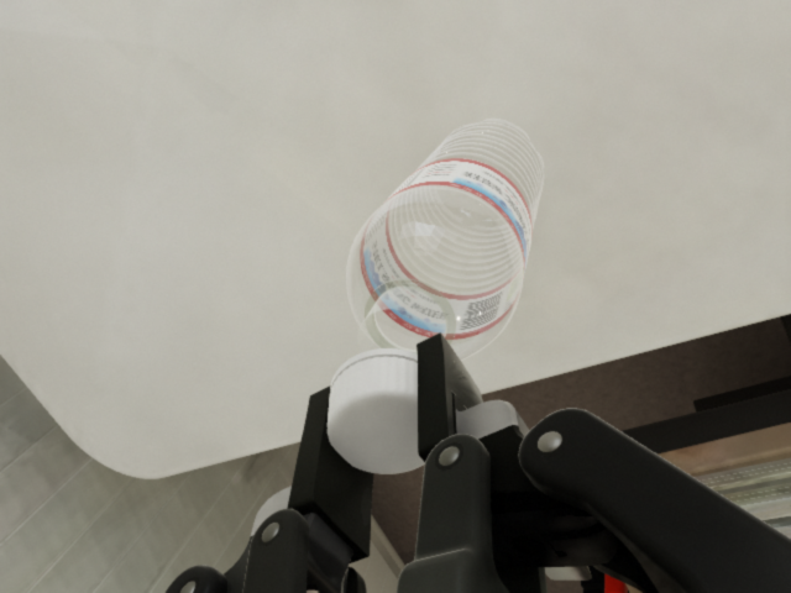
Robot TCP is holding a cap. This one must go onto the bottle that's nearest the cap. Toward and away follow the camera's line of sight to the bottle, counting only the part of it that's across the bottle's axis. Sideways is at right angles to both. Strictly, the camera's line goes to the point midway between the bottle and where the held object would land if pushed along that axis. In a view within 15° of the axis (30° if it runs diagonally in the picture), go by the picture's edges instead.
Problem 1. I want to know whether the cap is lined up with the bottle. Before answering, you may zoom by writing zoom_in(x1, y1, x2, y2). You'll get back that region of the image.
zoom_in(230, 210, 540, 520)
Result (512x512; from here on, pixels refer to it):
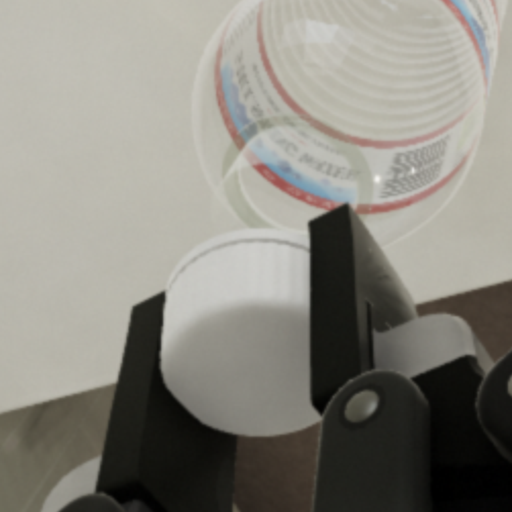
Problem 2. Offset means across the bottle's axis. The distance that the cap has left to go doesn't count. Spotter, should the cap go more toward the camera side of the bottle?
No
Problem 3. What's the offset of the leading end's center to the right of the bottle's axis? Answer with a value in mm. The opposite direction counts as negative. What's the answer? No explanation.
3
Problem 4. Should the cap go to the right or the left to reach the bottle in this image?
The left
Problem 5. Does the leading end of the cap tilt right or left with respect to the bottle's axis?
Left
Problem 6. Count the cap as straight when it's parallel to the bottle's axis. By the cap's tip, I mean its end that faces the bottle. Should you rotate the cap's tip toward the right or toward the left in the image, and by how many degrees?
Toward the right, 18°
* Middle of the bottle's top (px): (295, 186)
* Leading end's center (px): (258, 300)
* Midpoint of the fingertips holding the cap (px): (276, 303)
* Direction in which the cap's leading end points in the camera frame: [-0.02, -0.55, 0.83]
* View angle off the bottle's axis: 34°
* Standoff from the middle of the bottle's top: 40 mm
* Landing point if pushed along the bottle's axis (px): (321, 175)
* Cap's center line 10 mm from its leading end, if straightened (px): (238, 342)
